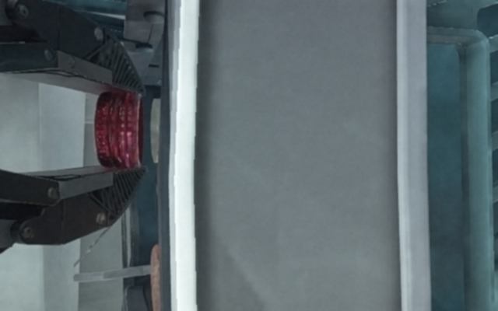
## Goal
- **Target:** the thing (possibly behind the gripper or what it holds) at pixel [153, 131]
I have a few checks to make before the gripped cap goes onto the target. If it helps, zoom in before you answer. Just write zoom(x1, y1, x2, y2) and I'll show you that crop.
zoom(50, 60, 180, 190)
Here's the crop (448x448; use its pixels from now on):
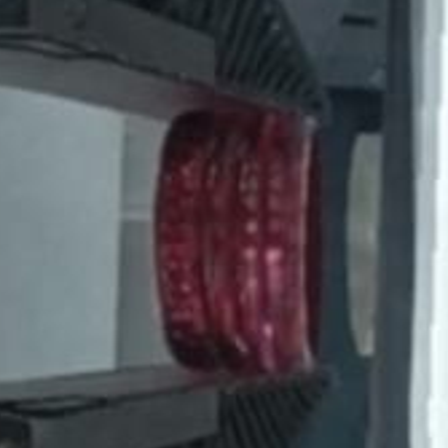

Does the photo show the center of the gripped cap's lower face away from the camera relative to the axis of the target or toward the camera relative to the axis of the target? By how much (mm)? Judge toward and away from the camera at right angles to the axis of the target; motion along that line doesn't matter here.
Hard to tell from this view: somewhere between 9.0 mm toward and 5.0 mm away. I'd look again from closer, or from another side.

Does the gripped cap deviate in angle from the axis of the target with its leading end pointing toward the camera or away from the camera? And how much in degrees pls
Toward, 9°

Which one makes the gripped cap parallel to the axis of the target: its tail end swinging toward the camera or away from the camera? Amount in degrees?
Toward, 9°

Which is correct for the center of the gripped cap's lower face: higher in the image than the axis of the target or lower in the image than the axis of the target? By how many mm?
Higher, 0.1 mm
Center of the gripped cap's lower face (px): [315, 244]
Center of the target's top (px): [358, 245]
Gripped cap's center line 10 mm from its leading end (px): [244, 242]
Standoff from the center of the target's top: 6.2 mm
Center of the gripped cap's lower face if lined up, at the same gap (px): [315, 245]
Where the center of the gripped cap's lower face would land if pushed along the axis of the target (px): [359, 245]
